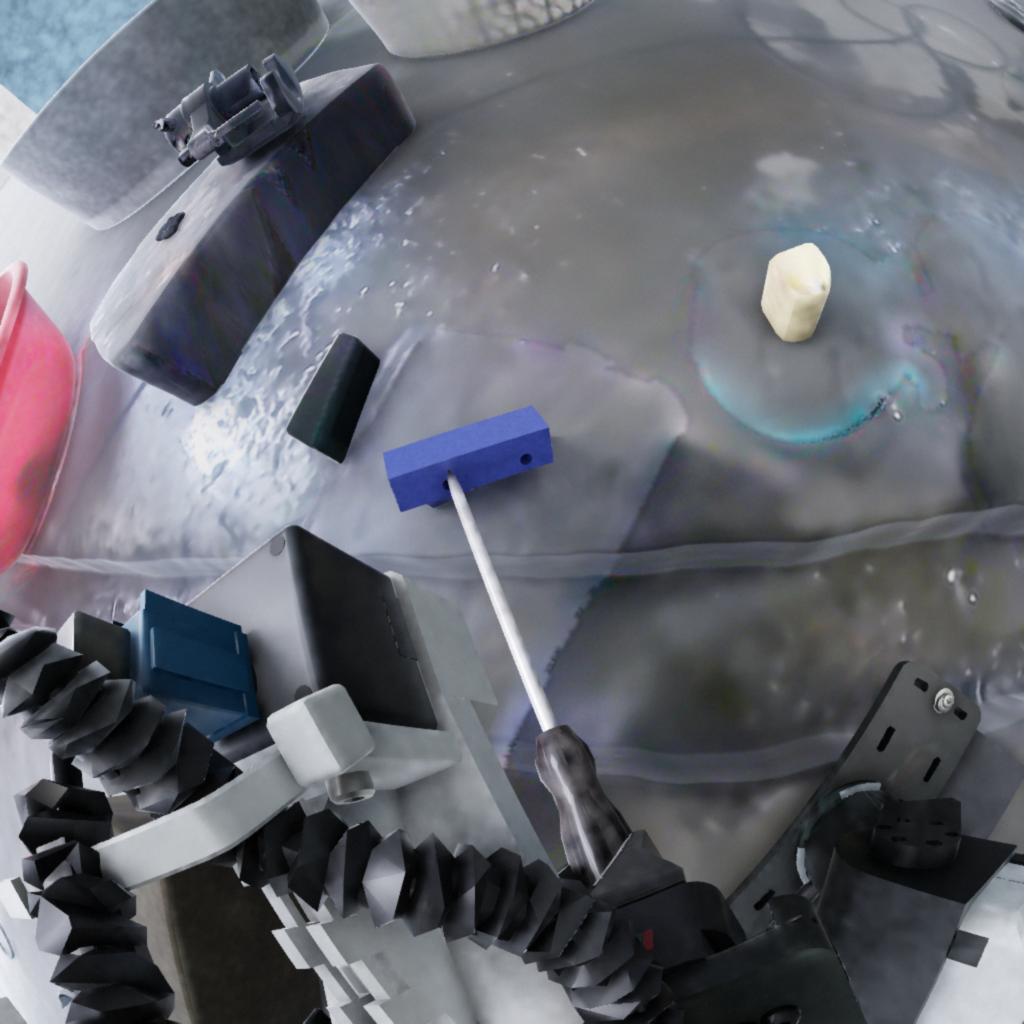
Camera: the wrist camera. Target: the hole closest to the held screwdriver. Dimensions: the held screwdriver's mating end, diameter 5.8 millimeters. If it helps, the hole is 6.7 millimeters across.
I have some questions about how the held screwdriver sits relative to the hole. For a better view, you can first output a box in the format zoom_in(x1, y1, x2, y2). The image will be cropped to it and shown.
zoom_in(420, 400, 520, 500)
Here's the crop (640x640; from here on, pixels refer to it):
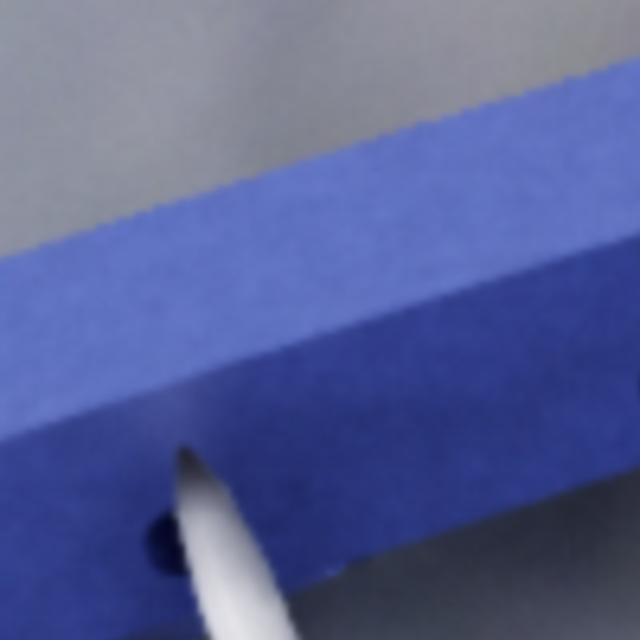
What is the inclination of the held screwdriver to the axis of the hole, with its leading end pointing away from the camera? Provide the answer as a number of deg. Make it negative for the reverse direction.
-9
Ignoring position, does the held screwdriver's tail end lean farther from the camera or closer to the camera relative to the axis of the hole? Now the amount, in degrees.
9° farther
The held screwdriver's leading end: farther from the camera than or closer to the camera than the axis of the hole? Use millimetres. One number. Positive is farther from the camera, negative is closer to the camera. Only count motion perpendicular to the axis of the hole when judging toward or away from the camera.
-8.6
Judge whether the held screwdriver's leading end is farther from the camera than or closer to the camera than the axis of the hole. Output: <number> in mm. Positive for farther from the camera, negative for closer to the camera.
-8.6
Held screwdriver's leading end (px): (183, 451)
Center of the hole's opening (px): (184, 541)
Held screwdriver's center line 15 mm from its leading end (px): (232, 577)
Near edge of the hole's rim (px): (172, 508)
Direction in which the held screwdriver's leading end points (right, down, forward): [-0.33, -0.69, 0.65]
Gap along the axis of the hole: 0.8 mm
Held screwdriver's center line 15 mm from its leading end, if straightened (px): (224, 556)
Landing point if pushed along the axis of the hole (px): (181, 446)
